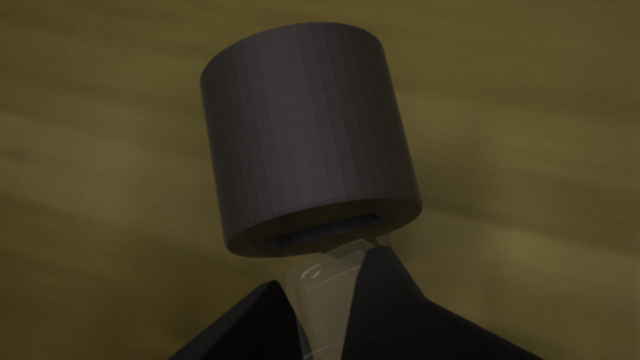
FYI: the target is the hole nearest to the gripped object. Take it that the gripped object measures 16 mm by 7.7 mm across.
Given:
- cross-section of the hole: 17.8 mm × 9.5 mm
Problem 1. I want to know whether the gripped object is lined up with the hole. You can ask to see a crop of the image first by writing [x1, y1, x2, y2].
[190, 120, 430, 360]
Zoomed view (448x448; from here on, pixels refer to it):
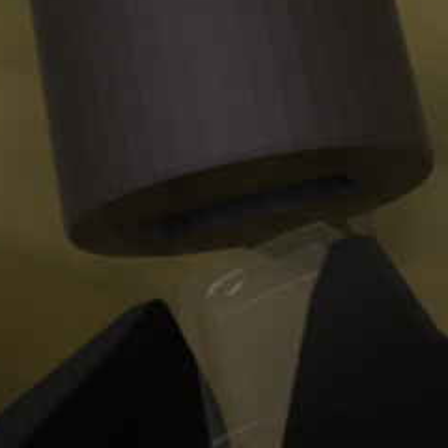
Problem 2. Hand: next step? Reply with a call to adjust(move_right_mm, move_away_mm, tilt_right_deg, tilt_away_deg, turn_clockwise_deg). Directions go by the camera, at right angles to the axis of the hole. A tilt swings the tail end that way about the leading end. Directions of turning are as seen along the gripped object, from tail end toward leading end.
adjust(0.0, -3.7, -1, 16, 15)
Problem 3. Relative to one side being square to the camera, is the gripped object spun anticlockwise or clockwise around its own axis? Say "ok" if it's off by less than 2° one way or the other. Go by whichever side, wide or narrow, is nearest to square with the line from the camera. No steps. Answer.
Anticlockwise
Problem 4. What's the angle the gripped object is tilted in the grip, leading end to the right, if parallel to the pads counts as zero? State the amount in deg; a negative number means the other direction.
-1
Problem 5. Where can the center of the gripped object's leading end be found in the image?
[262, 260]
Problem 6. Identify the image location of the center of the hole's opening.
[252, 207]
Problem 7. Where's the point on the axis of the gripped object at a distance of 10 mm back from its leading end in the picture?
[287, 366]
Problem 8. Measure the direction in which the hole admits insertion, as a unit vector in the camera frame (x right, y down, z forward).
[-0.19, -0.93, 0.30]
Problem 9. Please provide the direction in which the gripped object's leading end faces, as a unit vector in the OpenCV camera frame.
[-0.19, -0.81, 0.55]
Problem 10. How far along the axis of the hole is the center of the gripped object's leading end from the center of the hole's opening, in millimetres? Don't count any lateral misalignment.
4.0 mm
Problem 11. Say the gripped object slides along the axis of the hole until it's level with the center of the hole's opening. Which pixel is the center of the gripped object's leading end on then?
[253, 216]
